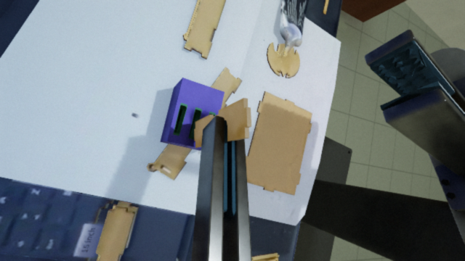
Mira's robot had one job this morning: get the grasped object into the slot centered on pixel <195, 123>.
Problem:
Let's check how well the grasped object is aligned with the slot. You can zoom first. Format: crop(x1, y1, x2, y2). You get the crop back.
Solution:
crop(170, 90, 270, 190)
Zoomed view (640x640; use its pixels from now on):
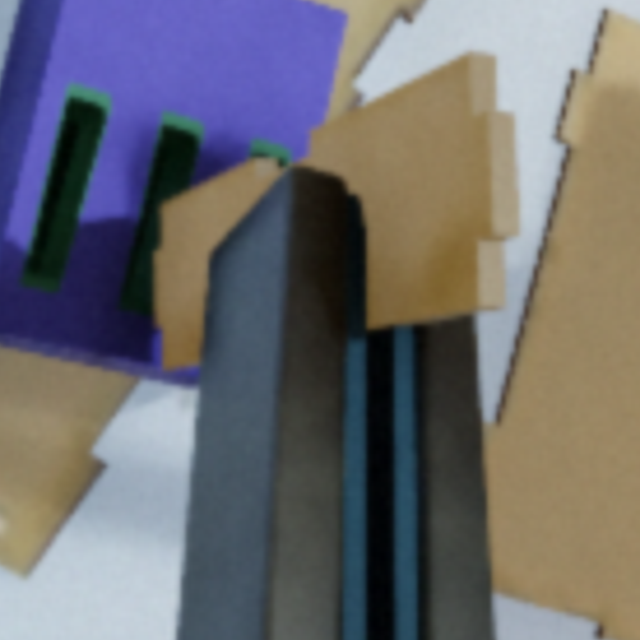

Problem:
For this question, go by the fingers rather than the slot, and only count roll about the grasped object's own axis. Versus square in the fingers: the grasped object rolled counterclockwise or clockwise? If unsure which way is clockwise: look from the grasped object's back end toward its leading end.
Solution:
counterclockwise

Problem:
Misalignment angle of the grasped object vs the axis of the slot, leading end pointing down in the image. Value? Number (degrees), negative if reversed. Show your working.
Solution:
Leading end at (164, 288)
50 mm back along its center line: (328, 233)
If it were straight, that would be at (309, 269)
The difference has a component of 30.5 px up in the image
At about 10.13 px/mm, that's 30.5 / 10.13 = 3.0 mm
Its back end leans asin(3.0 / 50) = 3° that way, so its leading end points down in the image
Answer: 3

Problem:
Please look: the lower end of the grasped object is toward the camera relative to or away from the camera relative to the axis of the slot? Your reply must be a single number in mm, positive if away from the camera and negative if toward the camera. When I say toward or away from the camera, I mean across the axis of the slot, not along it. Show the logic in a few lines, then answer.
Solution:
Leading end at (164, 288), slot at (162, 214)
Gap along the axis ≈ 2.7 mm
Pushed straight in, it lands at (158, 289)
Its miss has a component of 20.7 px toward the camera
Scale that way ≈ 7.42 px/mm
Offset = 20.7 / 7.42 = 2.8 mm
Answer: -2.8

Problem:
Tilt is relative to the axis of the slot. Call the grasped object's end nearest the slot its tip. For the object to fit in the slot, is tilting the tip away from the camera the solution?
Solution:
Yes

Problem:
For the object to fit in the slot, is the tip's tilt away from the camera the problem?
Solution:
No
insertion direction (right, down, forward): [-0.43, 0.06, 0.90]
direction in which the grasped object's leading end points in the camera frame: [-0.46, 0.13, 0.88]
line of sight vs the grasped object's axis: 20°
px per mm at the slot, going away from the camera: 7.4
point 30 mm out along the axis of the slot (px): (238, 191)
